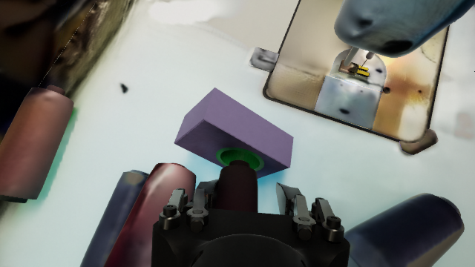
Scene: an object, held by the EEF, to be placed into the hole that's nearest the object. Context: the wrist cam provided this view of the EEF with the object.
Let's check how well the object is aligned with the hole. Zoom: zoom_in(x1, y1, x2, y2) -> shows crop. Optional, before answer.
zoom_in(210, 130, 310, 230)
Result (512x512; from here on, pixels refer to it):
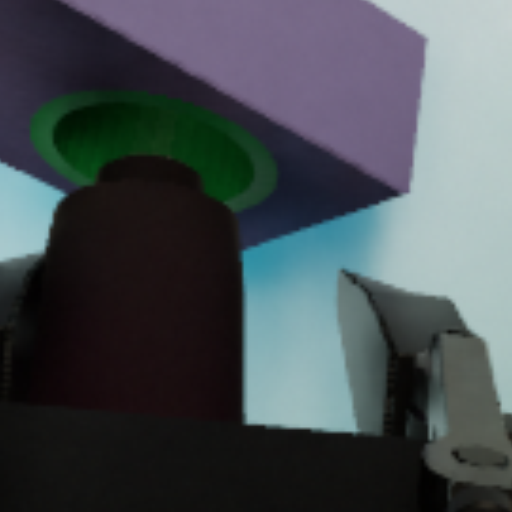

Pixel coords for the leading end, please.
[150, 176]

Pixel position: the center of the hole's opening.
[152, 156]

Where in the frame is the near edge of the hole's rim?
[163, 108]

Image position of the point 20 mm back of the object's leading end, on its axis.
[142, 283]

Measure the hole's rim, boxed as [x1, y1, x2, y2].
[52, 102, 254, 205]

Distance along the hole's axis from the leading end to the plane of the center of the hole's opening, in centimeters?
0.37 cm

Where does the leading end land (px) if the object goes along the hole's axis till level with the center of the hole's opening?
[154, 157]

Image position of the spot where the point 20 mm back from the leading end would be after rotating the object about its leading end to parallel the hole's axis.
[125, 281]

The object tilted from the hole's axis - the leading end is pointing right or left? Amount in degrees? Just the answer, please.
8° left

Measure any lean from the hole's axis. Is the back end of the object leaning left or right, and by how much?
Right, 8°

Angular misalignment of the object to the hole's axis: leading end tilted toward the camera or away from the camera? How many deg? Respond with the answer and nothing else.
1° away
